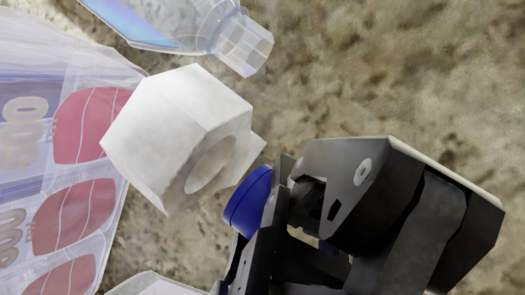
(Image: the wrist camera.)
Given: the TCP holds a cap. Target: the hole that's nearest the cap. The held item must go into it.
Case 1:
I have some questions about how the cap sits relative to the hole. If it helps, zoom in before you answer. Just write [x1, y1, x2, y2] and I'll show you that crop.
[130, 100, 290, 260]
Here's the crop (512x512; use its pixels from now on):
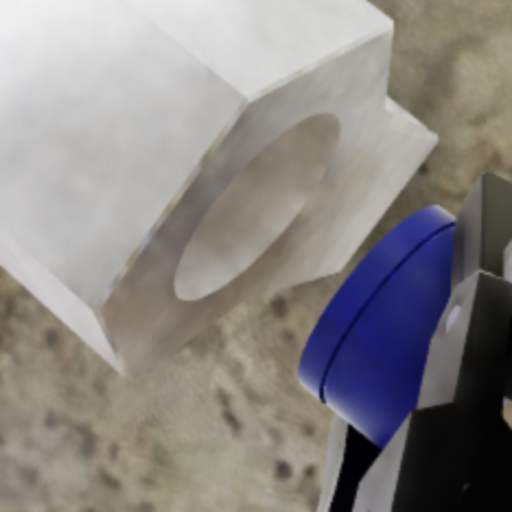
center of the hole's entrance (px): (260, 207)
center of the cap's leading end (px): (374, 296)
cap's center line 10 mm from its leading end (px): (428, 339)
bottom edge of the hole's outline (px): (181, 299)
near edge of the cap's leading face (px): (348, 275)
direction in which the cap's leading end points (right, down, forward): [-0.77, -0.56, 0.30]
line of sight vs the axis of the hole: 73°
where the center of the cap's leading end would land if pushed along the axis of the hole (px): (271, 211)

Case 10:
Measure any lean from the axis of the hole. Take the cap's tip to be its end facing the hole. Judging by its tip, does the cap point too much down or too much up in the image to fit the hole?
down

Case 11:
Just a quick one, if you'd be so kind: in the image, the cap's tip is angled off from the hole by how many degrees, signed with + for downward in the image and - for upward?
+2°

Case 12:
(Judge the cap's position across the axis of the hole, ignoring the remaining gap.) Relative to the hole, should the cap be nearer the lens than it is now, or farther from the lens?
Nearer

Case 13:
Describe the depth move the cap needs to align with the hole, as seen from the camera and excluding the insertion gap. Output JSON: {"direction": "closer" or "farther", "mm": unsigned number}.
{"direction": "closer", "mm": 5}

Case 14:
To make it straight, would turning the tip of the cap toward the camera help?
Yes

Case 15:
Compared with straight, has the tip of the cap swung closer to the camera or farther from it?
farther
